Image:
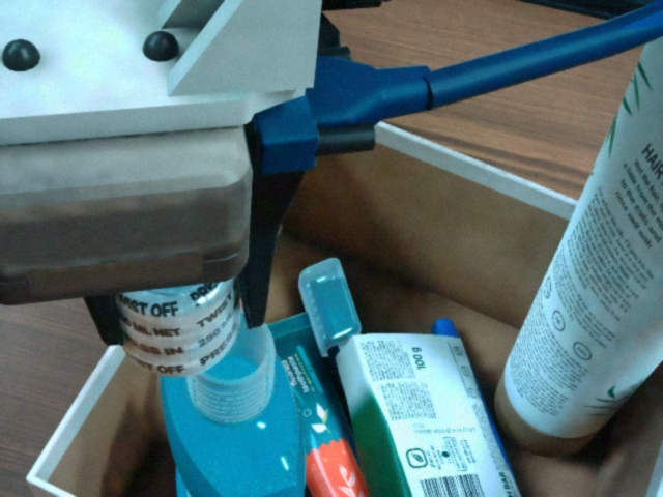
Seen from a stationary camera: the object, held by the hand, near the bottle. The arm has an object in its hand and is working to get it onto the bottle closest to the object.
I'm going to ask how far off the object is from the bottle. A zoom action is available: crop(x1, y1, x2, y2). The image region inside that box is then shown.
crop(0, 167, 330, 497)
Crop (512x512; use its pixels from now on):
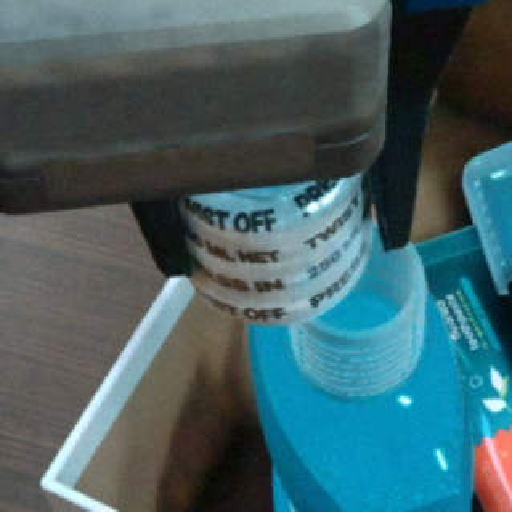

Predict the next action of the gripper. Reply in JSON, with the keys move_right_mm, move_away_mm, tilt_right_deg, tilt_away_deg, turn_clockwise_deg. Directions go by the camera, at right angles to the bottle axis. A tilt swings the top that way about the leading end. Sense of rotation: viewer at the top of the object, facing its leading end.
{"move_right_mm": 13.1, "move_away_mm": -5.0, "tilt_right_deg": 0, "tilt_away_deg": 0, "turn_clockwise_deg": 0}
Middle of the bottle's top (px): (355,276)
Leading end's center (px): (277,248)
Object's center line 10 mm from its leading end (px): (274,220)
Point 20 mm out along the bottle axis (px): (354,220)
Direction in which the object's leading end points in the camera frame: [-0.08, 0.53, 0.84]

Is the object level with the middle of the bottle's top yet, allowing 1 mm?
No
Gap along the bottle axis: 3 mm
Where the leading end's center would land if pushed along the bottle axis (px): (278,256)
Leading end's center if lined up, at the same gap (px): (355,268)
